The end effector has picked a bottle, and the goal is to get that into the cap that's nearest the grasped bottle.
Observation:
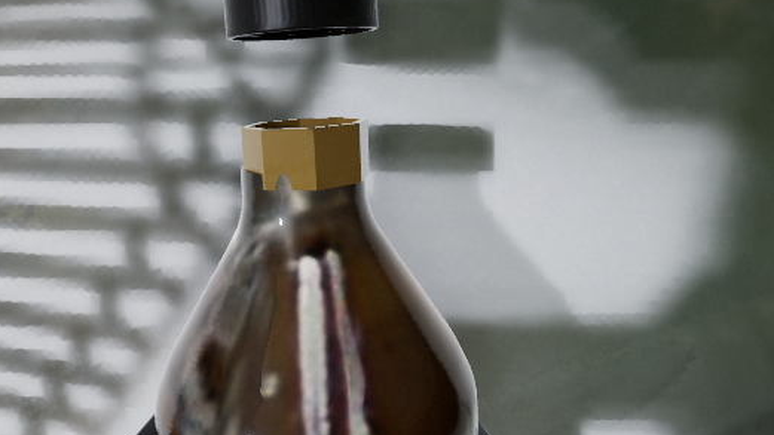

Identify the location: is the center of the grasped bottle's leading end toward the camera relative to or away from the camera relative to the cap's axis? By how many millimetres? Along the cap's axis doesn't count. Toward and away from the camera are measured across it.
Can't tell exactly from this view: probably between 7.0 mm toward and 8.0 mm away. I'd look again from closer, or from another side.
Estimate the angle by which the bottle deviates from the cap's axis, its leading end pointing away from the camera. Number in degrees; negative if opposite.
2
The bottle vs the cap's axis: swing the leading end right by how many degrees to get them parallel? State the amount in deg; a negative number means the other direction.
0
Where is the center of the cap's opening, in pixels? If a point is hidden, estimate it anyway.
(302, 33)
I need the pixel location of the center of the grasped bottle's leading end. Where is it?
(304, 121)
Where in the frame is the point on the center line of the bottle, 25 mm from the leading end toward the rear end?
(311, 239)
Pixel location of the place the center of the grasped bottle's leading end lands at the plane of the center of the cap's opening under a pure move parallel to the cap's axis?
(299, 32)
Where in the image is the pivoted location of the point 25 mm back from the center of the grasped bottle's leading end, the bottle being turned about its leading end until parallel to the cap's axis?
(312, 238)
